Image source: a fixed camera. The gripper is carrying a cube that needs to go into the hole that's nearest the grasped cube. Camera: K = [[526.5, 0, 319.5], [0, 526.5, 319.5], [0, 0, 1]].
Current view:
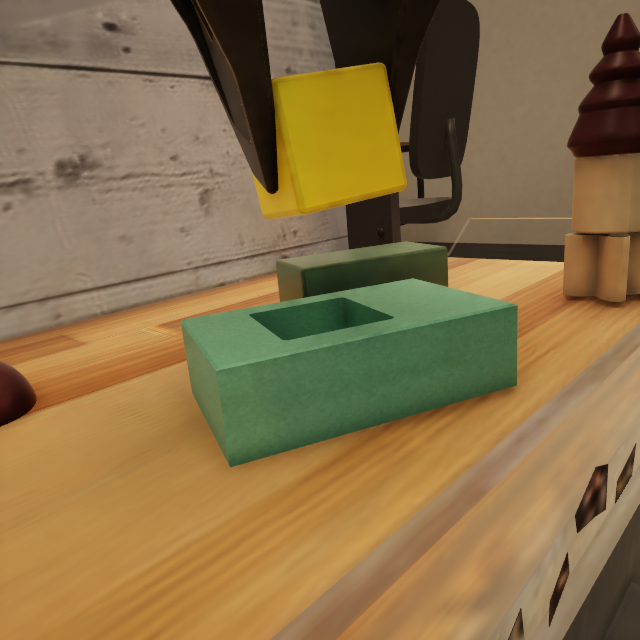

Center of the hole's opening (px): (317, 316)
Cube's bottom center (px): (331, 206)
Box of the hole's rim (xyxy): [247, 296, 396, 341]
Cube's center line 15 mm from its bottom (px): (318, 146)
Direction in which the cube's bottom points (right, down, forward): [0.22, 0.95, 0.23]
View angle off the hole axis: 75.4°
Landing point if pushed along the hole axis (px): (340, 316)
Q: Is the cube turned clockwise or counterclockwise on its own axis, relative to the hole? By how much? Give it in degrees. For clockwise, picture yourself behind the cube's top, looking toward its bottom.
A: Counterclockwise, 0.5°
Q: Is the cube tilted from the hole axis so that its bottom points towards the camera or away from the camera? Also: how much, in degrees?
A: Towards, 1.5°
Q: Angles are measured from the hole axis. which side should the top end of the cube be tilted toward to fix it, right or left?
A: right
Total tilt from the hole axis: 7.8°
